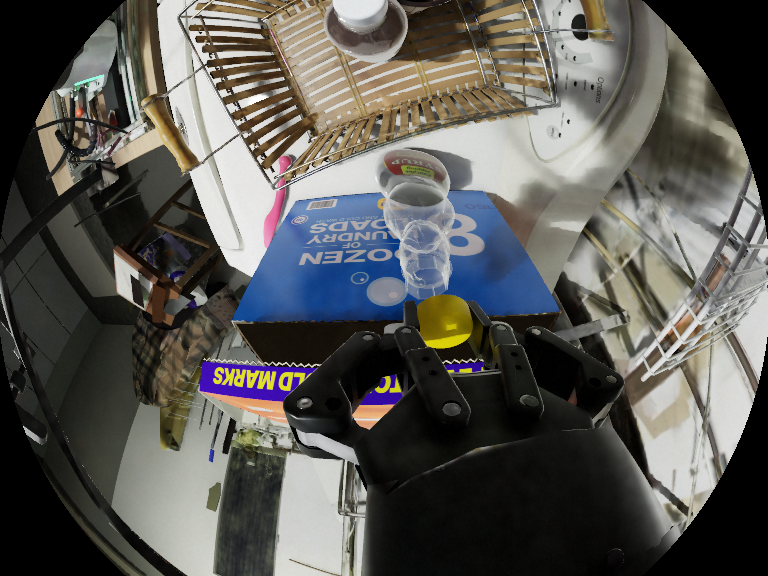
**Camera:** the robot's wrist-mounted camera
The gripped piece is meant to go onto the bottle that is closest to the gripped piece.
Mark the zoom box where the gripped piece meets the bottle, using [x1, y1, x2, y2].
[370, 240, 490, 360]
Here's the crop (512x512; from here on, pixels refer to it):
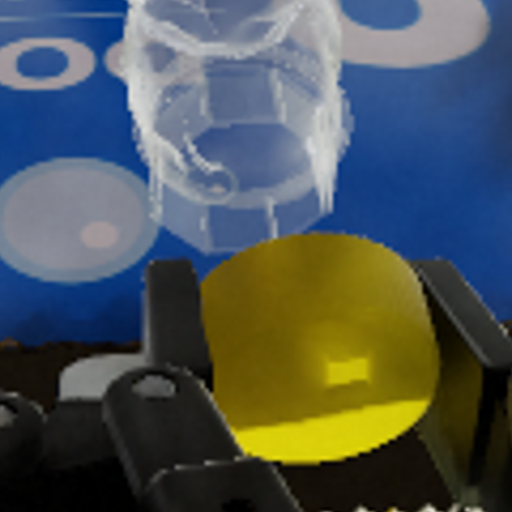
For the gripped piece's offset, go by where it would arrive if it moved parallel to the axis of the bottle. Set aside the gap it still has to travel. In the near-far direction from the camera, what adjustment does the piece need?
Move it nearer the camera.
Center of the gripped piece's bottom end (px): (305, 314)
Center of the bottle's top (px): (243, 188)
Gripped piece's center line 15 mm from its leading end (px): (320, 396)
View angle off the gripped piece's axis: 50 deg
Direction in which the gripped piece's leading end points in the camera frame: [0.01, -0.68, 0.73]
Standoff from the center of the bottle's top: 19.9 mm
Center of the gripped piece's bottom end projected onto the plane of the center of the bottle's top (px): (289, 218)
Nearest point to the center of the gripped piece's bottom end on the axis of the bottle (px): (257, 285)
